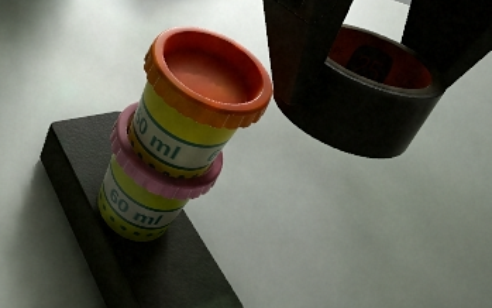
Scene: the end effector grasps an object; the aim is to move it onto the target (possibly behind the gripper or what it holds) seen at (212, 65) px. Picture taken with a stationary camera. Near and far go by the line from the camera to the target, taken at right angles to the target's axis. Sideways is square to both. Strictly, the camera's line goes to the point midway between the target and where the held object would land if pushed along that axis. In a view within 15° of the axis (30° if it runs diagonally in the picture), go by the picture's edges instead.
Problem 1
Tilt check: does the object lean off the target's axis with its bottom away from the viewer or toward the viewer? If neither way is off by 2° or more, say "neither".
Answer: Toward

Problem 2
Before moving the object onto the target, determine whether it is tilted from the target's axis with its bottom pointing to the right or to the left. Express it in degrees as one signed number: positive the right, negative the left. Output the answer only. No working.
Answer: 7

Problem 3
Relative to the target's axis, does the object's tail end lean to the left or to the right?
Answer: Left

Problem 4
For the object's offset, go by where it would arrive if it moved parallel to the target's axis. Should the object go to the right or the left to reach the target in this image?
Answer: The left

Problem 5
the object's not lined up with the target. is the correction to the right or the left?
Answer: to the left
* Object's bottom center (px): x=337, y=114
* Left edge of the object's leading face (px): x=272, y=84
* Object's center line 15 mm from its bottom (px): x=355, y=80
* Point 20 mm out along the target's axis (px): x=233, y=26

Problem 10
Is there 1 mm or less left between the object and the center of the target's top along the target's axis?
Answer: No
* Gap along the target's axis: 8.2 mm
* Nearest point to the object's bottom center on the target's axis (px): x=220, y=49
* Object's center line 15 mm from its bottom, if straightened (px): x=360, y=84
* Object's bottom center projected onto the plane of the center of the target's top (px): x=325, y=129
